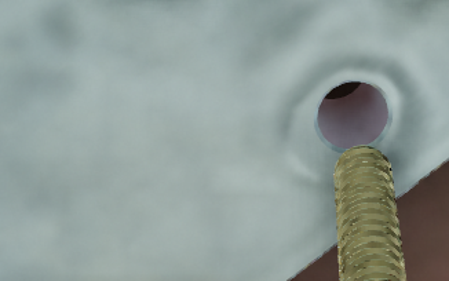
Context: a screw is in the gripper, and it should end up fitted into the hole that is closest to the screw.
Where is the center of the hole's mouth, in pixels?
[353, 117]
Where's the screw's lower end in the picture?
[362, 164]
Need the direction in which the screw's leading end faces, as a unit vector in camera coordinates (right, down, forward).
[-0.07, -0.28, 0.96]
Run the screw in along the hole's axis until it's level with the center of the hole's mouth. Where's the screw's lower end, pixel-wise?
[345, 121]
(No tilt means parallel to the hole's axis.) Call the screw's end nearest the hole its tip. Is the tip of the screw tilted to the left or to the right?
The tip is tilted to the right.
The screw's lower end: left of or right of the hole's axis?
left
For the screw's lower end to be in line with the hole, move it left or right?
right
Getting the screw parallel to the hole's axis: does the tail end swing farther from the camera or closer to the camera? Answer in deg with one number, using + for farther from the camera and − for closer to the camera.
-0.6
